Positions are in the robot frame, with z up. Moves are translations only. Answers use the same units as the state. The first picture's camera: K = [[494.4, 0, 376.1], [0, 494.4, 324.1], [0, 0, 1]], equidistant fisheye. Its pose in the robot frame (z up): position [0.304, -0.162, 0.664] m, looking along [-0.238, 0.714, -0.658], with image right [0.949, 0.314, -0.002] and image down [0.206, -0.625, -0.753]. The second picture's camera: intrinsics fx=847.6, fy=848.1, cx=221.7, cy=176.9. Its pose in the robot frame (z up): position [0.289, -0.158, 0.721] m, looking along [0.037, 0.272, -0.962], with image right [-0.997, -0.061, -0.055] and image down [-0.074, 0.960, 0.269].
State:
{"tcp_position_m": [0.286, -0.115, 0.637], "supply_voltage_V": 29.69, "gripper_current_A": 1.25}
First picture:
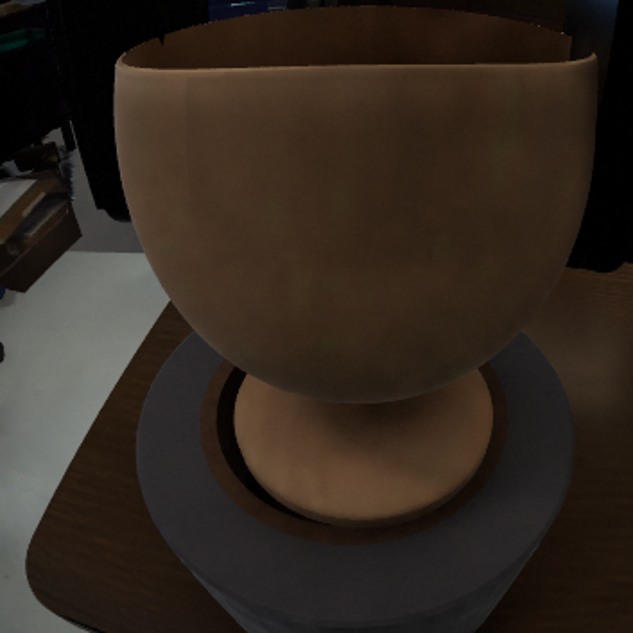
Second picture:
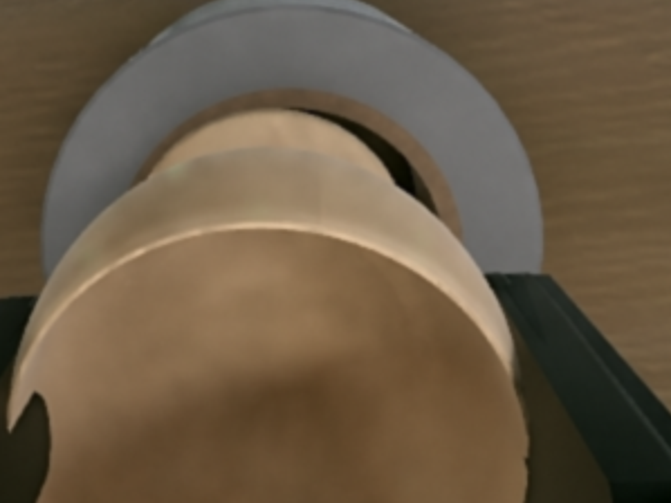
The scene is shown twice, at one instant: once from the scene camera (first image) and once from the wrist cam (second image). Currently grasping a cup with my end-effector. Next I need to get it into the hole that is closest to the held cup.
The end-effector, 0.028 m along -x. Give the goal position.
[0.258, -0.115, 0.637]
